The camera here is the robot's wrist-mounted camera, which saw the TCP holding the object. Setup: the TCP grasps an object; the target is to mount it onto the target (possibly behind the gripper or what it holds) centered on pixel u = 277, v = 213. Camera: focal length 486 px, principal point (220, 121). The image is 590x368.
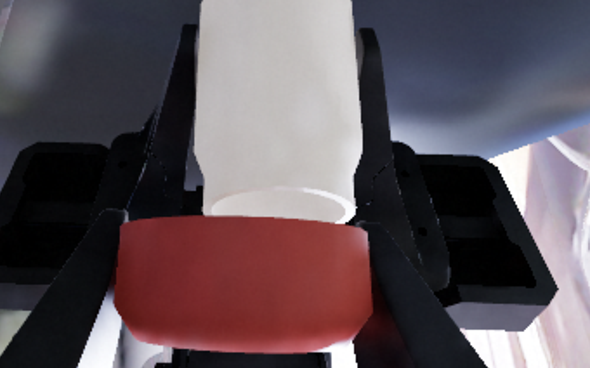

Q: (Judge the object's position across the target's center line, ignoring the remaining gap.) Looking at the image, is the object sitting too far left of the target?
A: Yes

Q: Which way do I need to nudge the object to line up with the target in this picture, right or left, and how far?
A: Right, 7 mm

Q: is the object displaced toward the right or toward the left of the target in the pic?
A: toward the left

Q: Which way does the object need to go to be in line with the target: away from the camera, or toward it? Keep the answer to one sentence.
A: It needs to go away from the camera.

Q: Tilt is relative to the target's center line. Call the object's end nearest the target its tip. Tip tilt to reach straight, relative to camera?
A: 9° away from the camera.
